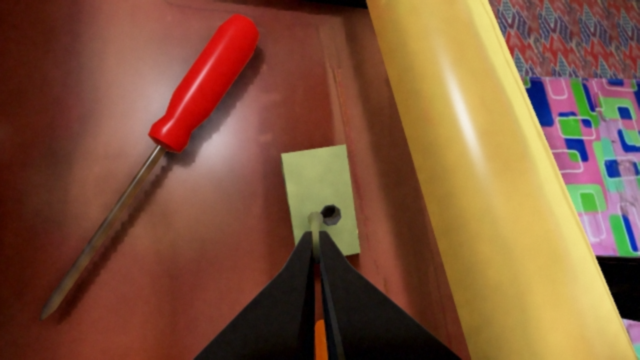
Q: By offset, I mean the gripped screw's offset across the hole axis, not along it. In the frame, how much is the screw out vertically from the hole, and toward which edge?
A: 1.1 mm, toward the bottom edge

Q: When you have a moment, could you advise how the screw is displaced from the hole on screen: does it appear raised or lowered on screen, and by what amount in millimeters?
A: Lowered, 1.1 mm

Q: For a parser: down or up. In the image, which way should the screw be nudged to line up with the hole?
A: up

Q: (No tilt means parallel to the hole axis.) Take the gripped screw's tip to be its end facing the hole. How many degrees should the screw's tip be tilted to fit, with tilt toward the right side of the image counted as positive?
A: -4°

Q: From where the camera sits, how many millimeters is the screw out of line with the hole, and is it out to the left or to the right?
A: 7.9 mm, to the left

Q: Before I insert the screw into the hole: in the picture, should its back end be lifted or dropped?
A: Lifted
